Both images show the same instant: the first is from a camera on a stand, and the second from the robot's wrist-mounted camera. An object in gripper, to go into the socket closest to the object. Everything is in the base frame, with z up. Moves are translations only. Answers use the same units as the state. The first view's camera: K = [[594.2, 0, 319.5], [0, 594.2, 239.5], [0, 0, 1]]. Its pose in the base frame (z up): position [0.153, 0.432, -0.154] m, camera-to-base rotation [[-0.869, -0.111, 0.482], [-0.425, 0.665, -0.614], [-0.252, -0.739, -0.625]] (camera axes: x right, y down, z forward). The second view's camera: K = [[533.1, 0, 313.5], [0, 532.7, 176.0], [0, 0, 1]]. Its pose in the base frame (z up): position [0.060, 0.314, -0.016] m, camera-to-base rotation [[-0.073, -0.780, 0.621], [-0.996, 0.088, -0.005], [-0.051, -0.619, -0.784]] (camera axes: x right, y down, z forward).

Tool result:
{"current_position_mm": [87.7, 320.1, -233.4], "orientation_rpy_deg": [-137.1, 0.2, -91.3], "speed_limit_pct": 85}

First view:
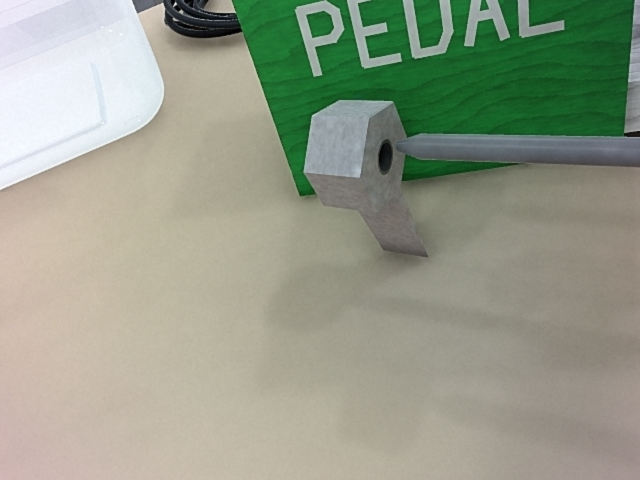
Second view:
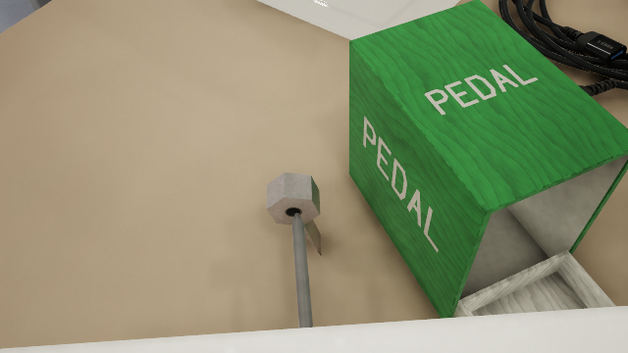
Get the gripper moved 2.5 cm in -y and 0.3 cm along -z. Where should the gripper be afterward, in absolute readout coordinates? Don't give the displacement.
[87.7, 295.1, -236.4]

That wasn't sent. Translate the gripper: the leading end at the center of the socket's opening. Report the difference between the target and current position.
[2.7, 1.8, -2.2]
